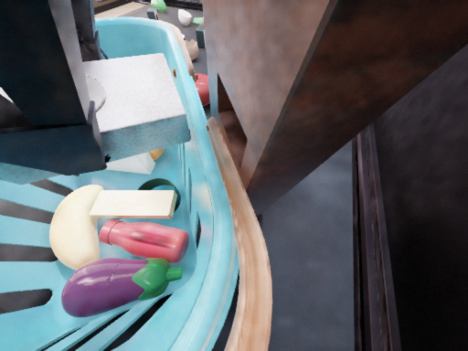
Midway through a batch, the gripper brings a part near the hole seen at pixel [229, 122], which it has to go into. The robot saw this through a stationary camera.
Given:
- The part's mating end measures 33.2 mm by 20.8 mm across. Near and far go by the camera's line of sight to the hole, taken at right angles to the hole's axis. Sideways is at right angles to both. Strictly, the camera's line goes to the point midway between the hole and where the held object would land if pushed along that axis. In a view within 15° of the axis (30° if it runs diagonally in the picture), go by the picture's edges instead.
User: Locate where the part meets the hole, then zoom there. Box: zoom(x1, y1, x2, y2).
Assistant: zoom(80, 0, 300, 220)
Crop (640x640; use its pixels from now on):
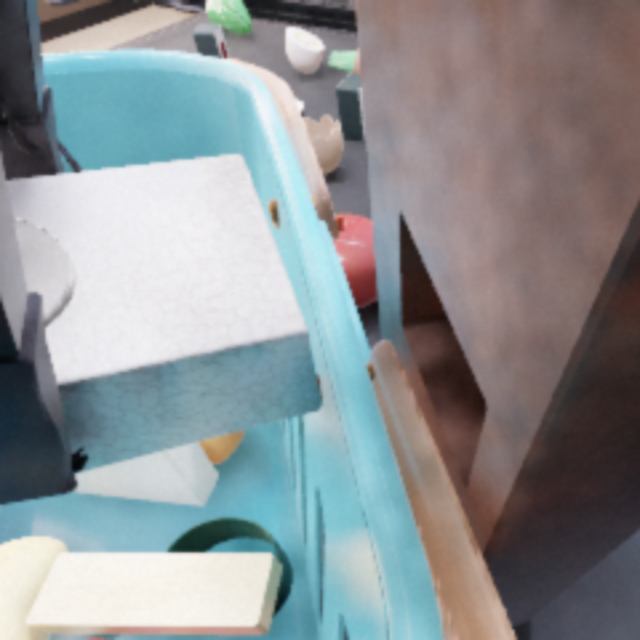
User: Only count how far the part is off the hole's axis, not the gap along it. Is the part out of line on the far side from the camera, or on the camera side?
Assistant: On the far side from the camera, 19 mm.
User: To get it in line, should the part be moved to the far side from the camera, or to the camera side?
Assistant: To the camera side, 19 mm.
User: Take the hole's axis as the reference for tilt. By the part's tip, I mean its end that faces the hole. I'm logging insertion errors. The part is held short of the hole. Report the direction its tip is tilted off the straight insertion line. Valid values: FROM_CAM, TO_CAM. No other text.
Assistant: FROM_CAM
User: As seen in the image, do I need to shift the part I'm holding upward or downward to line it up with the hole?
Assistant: downward
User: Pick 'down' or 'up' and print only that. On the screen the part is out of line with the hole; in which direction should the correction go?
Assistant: down
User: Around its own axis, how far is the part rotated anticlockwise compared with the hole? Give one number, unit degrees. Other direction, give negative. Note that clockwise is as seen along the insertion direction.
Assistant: -6.9
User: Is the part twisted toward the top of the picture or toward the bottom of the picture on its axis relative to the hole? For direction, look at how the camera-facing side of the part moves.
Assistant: down
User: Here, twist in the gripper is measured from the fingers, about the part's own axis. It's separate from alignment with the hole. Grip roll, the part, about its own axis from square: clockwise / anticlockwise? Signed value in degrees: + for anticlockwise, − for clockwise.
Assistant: -17.2
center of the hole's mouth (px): (434, 356)
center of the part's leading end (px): (285, 290)
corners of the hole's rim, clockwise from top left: (398, 206), (487, 406), (466, 491), (401, 326)
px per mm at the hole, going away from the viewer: 1.8
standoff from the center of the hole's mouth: 17 mm
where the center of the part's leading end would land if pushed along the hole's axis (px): (391, 272)
